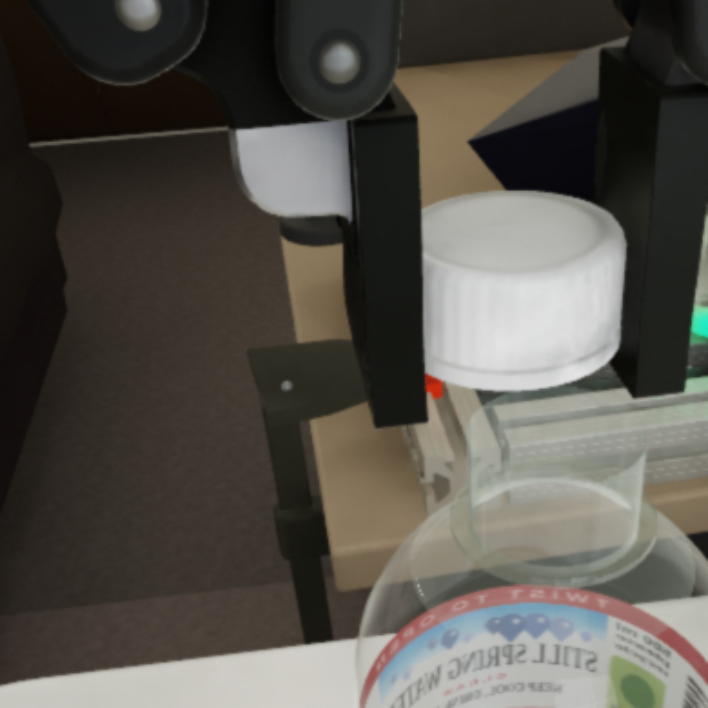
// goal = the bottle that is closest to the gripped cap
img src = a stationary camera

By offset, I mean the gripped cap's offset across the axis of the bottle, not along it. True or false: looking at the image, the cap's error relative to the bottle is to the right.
False

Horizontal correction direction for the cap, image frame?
right

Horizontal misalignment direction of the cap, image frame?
left

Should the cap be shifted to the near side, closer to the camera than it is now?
Yes
